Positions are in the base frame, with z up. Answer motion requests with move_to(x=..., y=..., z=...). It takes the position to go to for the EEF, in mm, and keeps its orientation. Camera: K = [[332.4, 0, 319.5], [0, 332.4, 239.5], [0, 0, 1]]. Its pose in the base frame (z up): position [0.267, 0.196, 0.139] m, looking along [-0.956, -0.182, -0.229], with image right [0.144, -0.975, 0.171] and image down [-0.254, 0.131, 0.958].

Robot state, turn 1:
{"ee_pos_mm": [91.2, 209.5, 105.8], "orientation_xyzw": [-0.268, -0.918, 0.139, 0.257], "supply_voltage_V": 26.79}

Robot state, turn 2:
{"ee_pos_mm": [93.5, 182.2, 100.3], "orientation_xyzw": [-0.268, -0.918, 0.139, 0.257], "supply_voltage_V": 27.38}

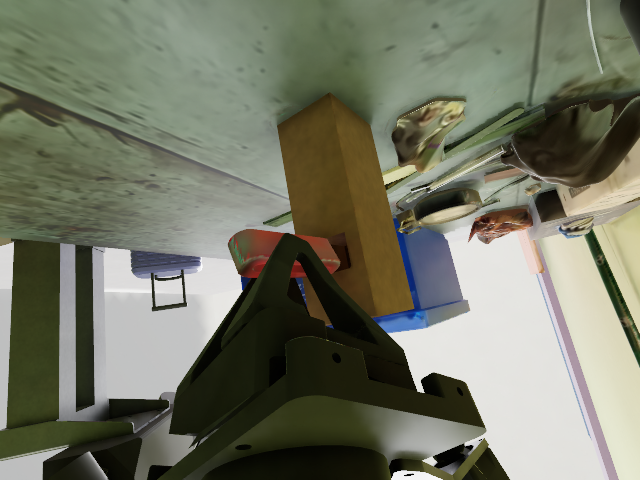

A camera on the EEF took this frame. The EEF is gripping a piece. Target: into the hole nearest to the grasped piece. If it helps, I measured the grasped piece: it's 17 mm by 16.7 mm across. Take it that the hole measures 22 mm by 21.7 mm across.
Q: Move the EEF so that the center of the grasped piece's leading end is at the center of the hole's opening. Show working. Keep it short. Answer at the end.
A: Now at [93.5, 182.2, 100.3]
Move by [-0.5, -1.6, -2.7]
x: 93.5 - 0.5 = 93.0
y: 182.2 - 1.6 = 180.6
z: 100.3 - 2.7 = 97.6
Answer: move_to(x=93.0, y=180.6, z=97.6)
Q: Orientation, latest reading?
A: [-0.268, -0.918, 0.139, 0.257]
